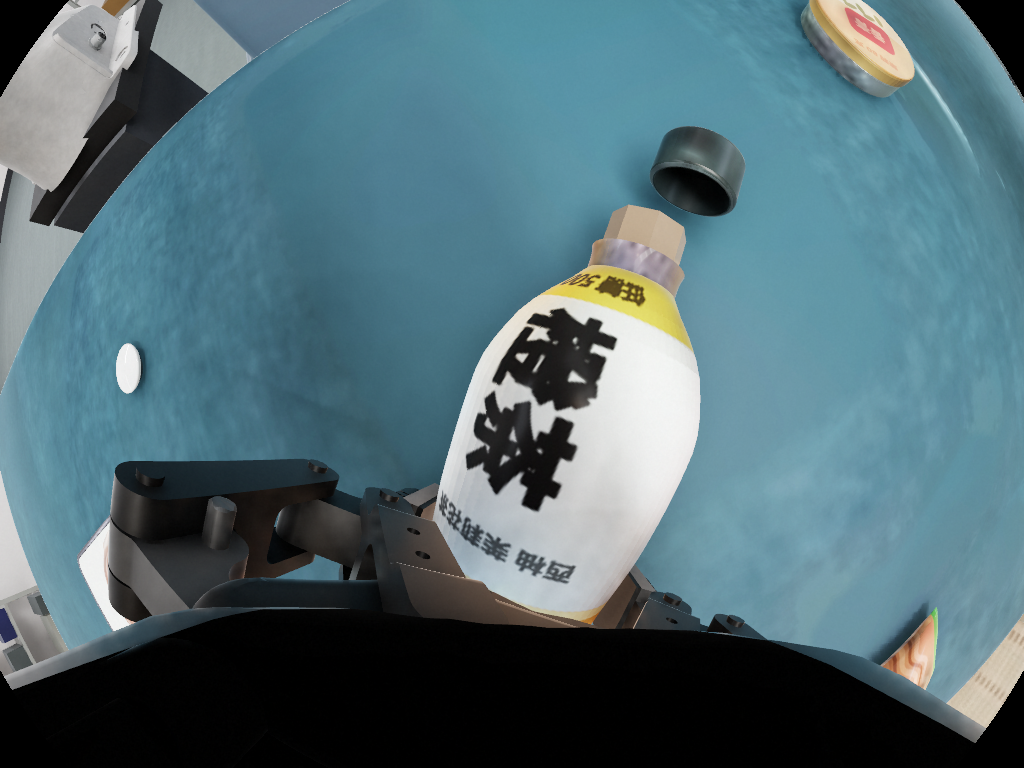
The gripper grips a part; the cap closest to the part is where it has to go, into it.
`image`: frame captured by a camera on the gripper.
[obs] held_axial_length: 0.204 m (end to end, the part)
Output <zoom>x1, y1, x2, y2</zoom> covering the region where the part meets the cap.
<zoom>360, 140, 790, 570</zoom>
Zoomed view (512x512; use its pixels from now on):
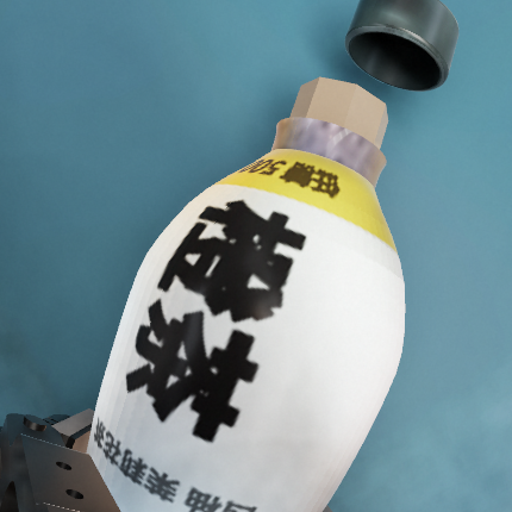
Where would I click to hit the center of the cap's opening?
[394, 62]
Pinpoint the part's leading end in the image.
[345, 102]
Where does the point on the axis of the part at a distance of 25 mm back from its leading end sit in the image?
[316, 188]
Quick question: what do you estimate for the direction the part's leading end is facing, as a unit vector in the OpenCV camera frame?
[0.36, -0.93, -0.05]
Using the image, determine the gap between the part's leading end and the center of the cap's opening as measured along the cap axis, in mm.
17.4
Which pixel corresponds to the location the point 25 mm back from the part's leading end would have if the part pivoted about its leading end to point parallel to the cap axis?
[311, 186]
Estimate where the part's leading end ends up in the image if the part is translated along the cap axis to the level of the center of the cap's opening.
[364, 50]
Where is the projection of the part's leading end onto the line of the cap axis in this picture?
[376, 115]
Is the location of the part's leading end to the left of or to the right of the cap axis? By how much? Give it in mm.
8.7 mm left
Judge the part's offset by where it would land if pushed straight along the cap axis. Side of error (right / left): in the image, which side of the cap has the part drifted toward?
Left
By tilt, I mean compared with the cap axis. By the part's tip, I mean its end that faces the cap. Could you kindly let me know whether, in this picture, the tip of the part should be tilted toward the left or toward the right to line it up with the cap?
The tip should be tilted toward the right.
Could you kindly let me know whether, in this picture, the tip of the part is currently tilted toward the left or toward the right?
The tip is tilted toward the left.
